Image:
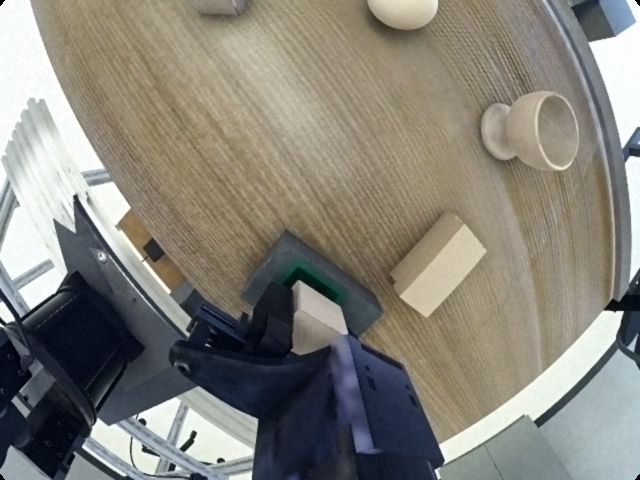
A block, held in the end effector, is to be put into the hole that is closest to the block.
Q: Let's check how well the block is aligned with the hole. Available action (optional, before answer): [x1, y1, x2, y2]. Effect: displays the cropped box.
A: [220, 240, 360, 380]
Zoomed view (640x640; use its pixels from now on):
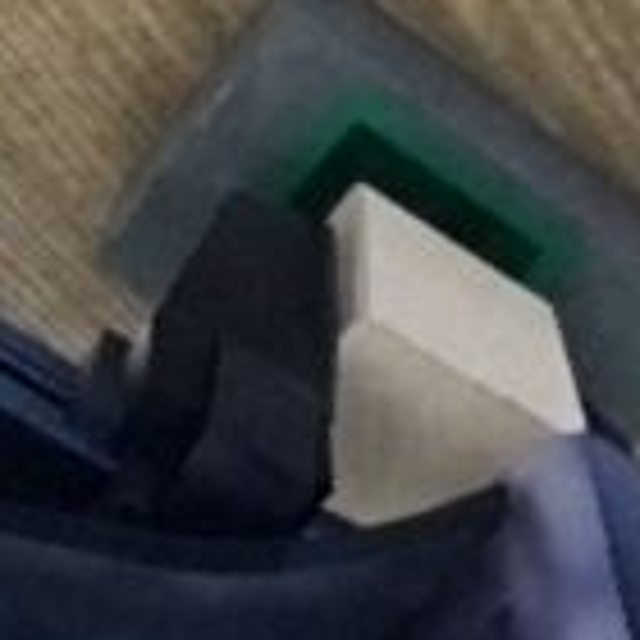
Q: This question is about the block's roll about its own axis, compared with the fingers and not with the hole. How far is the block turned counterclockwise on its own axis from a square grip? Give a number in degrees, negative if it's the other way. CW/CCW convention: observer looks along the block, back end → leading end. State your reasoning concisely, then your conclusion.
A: Across its leading end, its midline runs from x=286, y=267 to x=483, y=387
Square in the fingers, that would run from x=286, y=267 to x=483, y=387
So it's rolled about 0°
Answer: 0
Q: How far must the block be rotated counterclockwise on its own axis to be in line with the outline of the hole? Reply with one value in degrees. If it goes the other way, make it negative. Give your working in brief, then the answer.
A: Across its leading end, its midline runs from x=286, y=267 to x=483, y=387
Matched to the hole, that would run from x=287, y=265 to x=481, y=388
So it's rolled about 1° counterclockwise
Answer: -1
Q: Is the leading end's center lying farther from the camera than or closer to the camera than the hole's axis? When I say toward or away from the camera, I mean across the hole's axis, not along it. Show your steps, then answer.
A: Leading end at x=387, y=330, hole at x=381, y=269
Gap along the axis ≈ 12.1 mm
Pushed straight in, it lands at x=385, y=280
Its miss has a component of 10.5 px farther from the camera
Scale that way ≈ 6.58 px/mm
Offset = 10.5 / 6.58 = 1.6 mm
Answer: farther
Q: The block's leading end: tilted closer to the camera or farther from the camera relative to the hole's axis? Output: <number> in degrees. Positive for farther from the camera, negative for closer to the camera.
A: +1
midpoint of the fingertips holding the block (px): x=383, y=365
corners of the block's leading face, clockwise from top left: x=358, y=178, x=556, y=306, x=413, y=461, x=219, y=349
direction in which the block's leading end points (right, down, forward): [-0.08, -0.29, 0.95]
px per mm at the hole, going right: 7.7
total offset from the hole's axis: 1.7 mm
